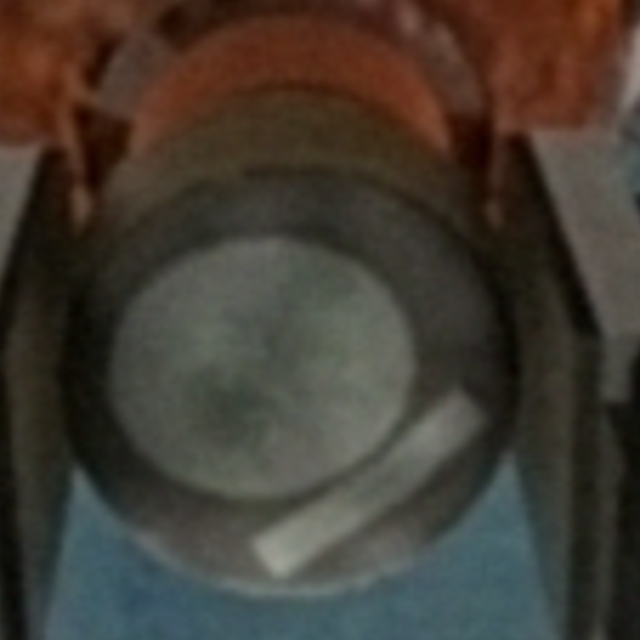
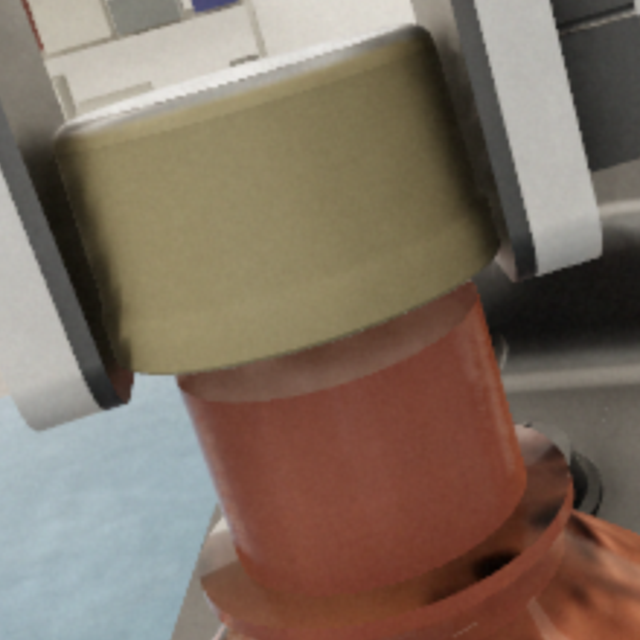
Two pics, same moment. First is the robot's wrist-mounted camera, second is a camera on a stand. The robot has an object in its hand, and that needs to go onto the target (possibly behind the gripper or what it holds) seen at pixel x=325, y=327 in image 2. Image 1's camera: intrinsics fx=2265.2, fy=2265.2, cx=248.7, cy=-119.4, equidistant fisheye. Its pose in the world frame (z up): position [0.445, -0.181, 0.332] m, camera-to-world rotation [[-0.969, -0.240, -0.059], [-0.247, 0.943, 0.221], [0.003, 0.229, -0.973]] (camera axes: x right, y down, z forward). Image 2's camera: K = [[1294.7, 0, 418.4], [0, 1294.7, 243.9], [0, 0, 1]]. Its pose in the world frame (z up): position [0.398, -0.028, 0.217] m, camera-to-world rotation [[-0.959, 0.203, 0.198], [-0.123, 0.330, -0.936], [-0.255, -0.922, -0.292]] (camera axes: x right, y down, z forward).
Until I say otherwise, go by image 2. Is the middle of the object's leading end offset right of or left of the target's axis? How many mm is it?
Left, 0.5 mm
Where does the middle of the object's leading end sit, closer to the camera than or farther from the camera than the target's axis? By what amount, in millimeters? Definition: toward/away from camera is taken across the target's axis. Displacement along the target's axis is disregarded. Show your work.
Image 2: leading end at (309, 296), target at (325, 327)
Image 1: leading end at (288, 302), target at (292, 249)
Let g be the gap along the axis, d the offset away from image 2's camera, and s the offset to the right in image 2
s ≈ -0.5 mm
In image 2 it looks 2.7 mm out along the axis: 0.94 g + 0.33 d = 2.7
In image 1 it looks 3.7 mm out along the axis: 0.38 g - 0.92 d = 3.7
Solving: g = 3.7 mm, d = -2.5 mm
So: Closer, 2.5 mm
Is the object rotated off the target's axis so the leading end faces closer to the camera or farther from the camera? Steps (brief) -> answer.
If it were straight, the object would be seen about 72° from end-on
It's seen about 77° from end-on
Its tail end leans 77 - 72 = 5° farther from the camera, so its leading end points closer to the camera
So: Closer
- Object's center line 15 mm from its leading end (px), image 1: (291, 377)
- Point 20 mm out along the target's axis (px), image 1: (299, 370)
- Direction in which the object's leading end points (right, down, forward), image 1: [0.00, -0.14, 0.99]
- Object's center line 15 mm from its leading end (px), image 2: (251, 110)
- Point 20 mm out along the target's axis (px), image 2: (252, 89)
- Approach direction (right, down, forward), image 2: [0.26, 0.92, 0.29]
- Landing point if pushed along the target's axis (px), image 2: (322, 339)
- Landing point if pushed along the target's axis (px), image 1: (287, 281)
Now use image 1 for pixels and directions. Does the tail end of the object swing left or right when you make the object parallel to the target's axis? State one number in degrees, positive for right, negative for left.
0
